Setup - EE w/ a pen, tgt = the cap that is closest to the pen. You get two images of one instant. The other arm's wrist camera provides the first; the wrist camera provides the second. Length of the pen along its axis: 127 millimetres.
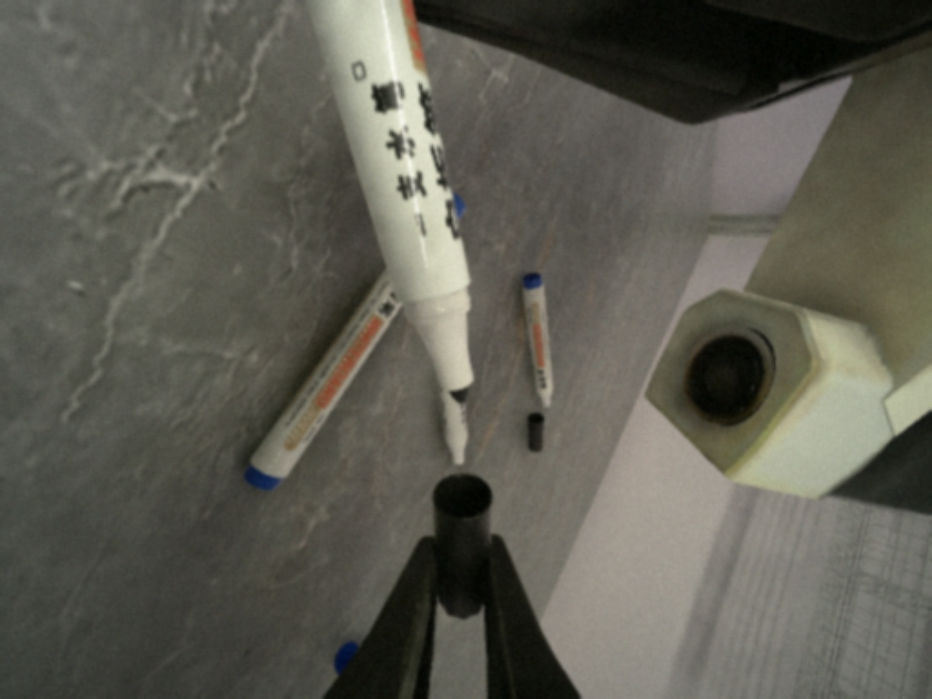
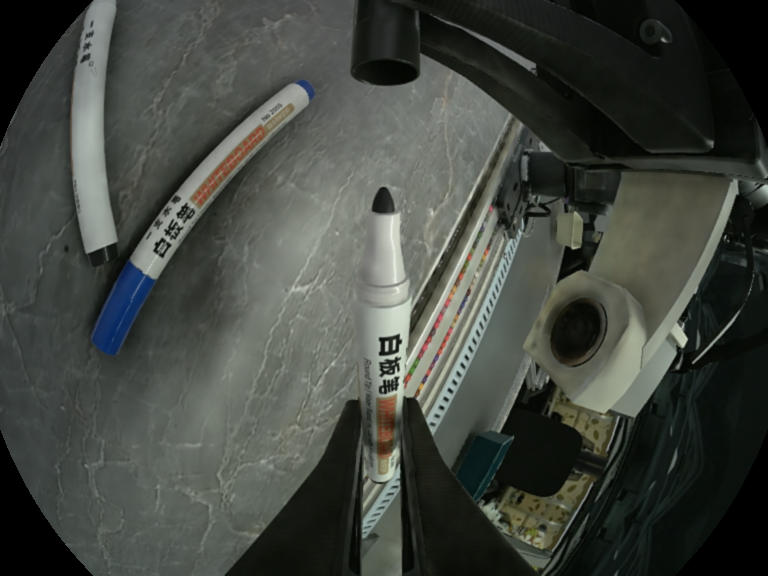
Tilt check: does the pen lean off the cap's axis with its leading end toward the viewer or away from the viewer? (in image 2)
toward
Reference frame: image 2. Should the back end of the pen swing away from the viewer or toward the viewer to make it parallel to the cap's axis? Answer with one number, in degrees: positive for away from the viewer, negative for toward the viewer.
-12
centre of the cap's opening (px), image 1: (462, 494)
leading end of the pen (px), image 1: (462, 403)
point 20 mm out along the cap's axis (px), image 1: (462, 420)
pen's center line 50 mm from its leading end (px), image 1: (390, 121)
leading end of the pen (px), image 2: (383, 186)
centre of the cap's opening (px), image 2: (385, 73)
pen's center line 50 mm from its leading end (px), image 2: (381, 370)
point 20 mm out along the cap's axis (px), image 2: (383, 165)
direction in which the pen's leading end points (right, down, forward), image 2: [0.01, -0.86, -0.50]
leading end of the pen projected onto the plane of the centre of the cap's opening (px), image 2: (385, 73)
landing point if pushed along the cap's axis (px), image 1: (462, 494)
